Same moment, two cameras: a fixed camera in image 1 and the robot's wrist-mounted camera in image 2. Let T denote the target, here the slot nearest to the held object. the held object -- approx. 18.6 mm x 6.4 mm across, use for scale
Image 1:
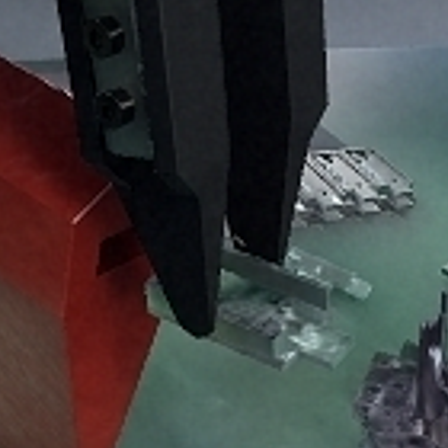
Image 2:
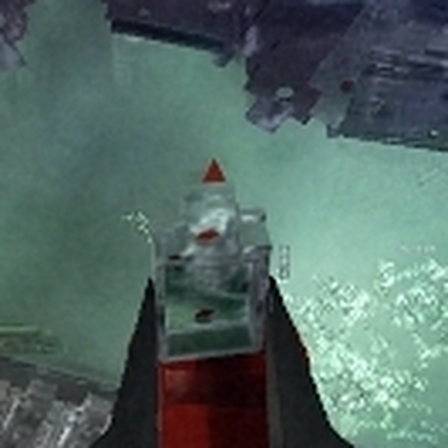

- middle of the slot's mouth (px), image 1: x=134, y=242
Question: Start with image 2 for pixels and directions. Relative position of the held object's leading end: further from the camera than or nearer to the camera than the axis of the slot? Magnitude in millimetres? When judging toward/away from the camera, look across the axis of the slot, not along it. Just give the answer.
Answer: 2.8 mm further
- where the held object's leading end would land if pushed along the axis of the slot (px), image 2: x=205, y=376
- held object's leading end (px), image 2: x=207, y=342
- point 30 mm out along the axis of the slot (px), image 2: x=224, y=263
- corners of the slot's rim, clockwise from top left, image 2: x=164, y=369, x=271, y=375, x=274, y=409, x=163, y=403
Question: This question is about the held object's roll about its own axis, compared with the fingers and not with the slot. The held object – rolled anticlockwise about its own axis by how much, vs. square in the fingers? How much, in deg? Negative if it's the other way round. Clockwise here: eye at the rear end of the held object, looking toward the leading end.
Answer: +7.3
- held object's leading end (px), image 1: x=175, y=273
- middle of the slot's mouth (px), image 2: x=218, y=389
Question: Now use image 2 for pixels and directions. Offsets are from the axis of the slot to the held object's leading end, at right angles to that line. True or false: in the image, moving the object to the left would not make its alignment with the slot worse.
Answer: False
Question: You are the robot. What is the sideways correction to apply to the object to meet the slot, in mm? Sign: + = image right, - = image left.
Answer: +2.4 mm
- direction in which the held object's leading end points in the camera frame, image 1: [-0.83, -0.39, 0.40]
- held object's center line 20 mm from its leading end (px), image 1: x=261, y=308
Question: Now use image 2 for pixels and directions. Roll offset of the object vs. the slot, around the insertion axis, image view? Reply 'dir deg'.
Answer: ccw 10.3
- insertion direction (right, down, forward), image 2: [0.03, 0.86, 0.51]
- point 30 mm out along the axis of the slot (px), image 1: x=259, y=320
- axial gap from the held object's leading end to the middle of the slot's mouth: 8.9 mm
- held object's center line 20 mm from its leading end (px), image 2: x=209, y=272
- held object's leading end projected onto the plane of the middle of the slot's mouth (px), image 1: x=140, y=251
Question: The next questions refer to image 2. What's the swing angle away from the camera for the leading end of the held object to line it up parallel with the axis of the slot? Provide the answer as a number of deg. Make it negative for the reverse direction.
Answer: -10.1
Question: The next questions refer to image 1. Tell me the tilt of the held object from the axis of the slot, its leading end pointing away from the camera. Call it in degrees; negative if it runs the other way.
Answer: +5.7
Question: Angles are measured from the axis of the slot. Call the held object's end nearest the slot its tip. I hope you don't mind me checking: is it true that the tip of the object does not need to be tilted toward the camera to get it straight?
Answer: No
